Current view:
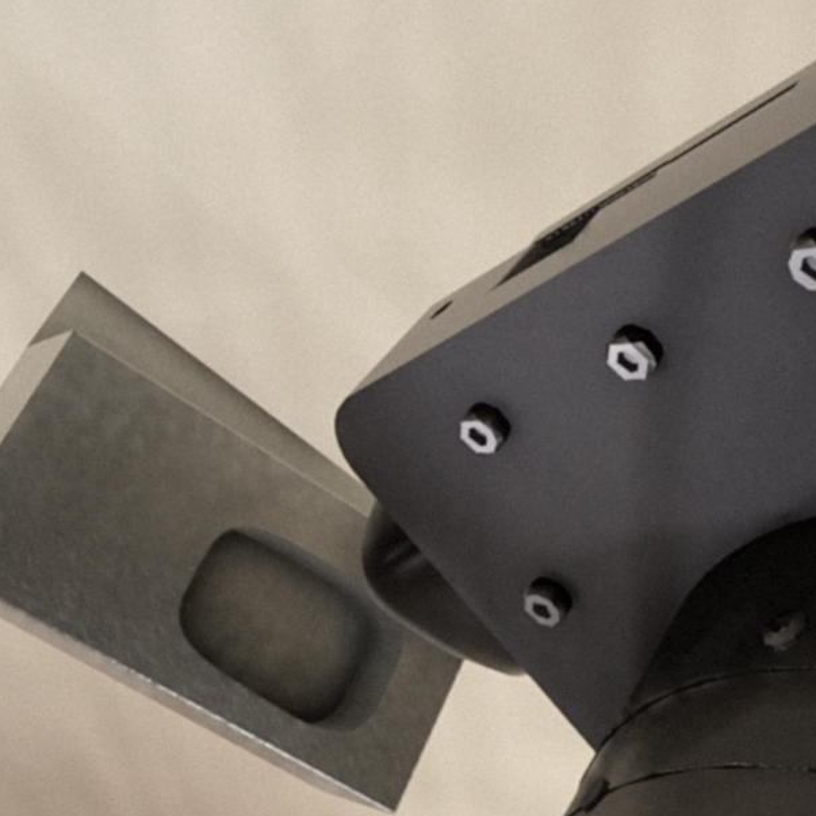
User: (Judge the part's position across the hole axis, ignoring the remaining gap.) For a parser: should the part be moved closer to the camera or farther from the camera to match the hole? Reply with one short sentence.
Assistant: It should be moved closer to the camera.
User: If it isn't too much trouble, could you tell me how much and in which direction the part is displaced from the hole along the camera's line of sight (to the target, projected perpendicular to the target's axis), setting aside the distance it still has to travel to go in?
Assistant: 17.1 mm away from the camera
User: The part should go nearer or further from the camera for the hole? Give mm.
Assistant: Nearer, 17.1 mm.
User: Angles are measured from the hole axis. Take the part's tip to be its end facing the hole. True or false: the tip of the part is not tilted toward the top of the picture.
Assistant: True
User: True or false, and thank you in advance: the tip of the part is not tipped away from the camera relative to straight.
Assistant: True
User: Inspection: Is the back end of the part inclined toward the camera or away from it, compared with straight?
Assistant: The back end is inclined 9° away from the camera.
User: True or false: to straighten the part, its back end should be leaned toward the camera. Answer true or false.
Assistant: true
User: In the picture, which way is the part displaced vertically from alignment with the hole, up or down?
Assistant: Up
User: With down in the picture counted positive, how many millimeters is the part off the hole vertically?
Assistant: -7.1 mm
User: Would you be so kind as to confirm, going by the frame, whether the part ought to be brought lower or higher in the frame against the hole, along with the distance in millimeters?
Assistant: Lower, 7.1 mm
